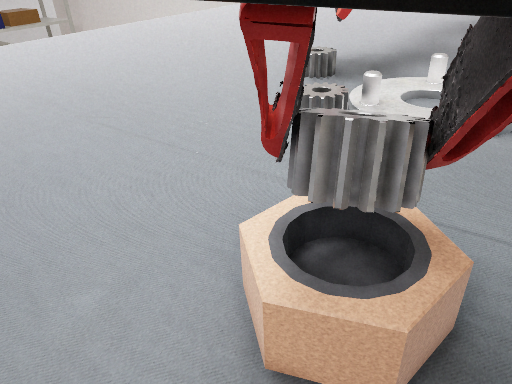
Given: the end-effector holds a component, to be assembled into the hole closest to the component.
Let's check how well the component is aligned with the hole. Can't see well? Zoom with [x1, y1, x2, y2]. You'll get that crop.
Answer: [200, 70, 490, 360]
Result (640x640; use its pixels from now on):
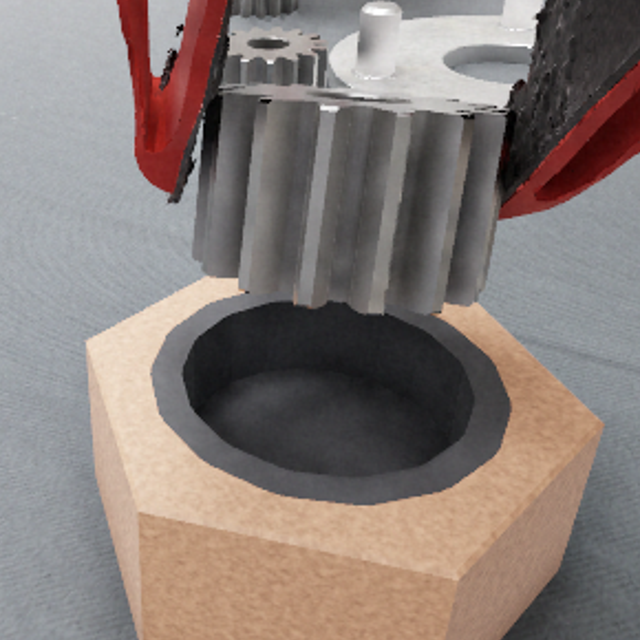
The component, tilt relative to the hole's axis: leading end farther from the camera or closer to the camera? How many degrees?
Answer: 16° closer
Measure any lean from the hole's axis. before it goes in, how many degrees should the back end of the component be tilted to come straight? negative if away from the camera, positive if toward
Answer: +16°
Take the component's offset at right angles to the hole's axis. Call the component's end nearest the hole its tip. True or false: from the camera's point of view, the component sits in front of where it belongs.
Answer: False
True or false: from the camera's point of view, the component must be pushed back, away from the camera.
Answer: False
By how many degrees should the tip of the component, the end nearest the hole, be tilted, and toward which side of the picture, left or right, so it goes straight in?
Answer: 2° to the right
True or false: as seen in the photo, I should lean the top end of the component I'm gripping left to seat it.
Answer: True
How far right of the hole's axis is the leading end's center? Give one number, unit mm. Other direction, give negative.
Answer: -0.2
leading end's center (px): [333, 270]
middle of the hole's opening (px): [324, 376]
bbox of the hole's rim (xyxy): [183, 300, 474, 477]
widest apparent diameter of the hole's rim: 291 px
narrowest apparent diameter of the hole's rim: 173 px
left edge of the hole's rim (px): [184, 359]
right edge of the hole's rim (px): [474, 394]
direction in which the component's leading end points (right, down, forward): [-0.06, 0.96, 0.27]
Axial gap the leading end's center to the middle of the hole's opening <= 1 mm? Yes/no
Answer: no
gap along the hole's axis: 17.8 mm
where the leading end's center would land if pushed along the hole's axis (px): [323, 365]
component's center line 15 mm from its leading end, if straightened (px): [342, 179]
